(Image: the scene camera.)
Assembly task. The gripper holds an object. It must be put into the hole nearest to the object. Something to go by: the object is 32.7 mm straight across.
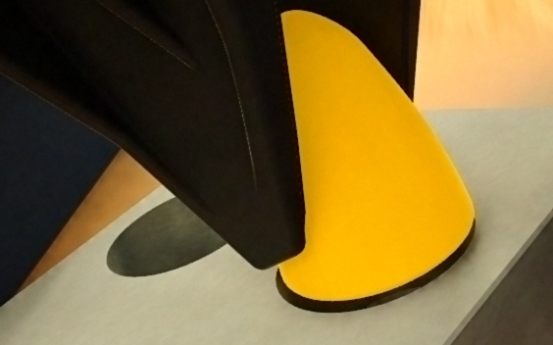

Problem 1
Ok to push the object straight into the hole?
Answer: Not yet. Shift the object 0.9 mm left and 1.4 mm away from the camera. Then slide it straight in.
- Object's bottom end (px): [377, 241]
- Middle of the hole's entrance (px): [373, 247]
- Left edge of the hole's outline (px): [275, 283]
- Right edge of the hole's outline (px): [471, 210]
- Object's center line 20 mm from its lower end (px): [334, 131]
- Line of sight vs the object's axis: 62 degrees
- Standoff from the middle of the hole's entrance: 1.5 mm
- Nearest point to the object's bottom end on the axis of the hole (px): [370, 239]
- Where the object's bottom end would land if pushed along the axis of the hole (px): [379, 249]
